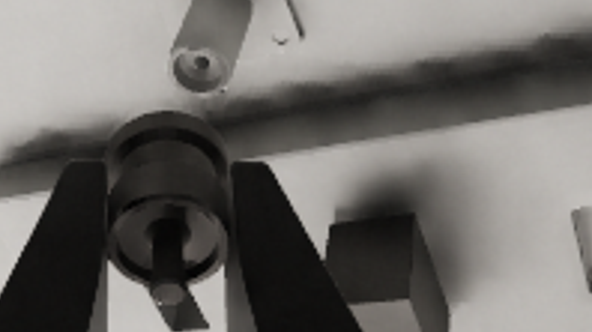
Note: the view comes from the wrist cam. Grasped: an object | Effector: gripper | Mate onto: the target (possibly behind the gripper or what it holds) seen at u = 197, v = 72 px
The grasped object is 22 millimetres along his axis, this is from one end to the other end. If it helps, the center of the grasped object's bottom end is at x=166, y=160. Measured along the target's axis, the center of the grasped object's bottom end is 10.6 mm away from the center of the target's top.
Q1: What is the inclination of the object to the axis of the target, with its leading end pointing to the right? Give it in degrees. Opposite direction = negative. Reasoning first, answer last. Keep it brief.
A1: Leading end at x=166, y=160
20 mm back along its center line: x=168, y=278
If it were straight, that would be at x=118, y=285
The difference has a component of 43.7 px to the right
At about 9.82 px/mm, that's 43.7 / 9.82 = 4.5 mm
Its back end leans asin(4.5 / 20) = 13° that way, so its leading end points to the left
So: -13

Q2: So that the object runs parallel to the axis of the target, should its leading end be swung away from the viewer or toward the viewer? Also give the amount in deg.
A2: 9 degrees toward

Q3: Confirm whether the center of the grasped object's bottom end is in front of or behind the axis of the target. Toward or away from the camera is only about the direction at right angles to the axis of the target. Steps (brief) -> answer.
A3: Leading end at x=166, y=160, target at x=197, y=72
Gap along the axis ≈ 10.6 mm
Pushed straight on, it lands at x=186, y=106
Its miss has a component of 35.7 px away from the viewer
Scale that way ≈ 6.24 px/mm
Offset = 35.7 / 6.24 = 5.7 mm
So: behind
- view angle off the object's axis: 37 degrees
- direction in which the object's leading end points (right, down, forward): [0.00, -0.57, 0.82]
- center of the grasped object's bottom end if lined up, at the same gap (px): x=177, y=125
